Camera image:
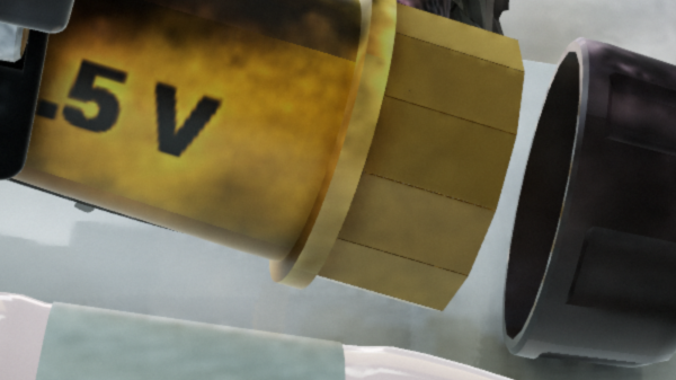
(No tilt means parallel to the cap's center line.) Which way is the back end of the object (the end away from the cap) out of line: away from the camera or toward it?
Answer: Toward it
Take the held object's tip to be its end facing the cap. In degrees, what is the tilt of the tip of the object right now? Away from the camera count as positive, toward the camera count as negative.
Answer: +6°
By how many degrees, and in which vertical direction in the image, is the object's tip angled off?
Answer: 4° down
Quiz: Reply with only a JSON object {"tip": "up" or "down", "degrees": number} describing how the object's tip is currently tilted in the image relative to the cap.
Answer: {"tip": "down", "degrees": 4}
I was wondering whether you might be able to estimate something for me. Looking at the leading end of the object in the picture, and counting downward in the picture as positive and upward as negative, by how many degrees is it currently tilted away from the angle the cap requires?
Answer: +4°
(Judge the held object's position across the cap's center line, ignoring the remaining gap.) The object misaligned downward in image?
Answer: No
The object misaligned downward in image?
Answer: No
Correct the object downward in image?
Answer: Yes
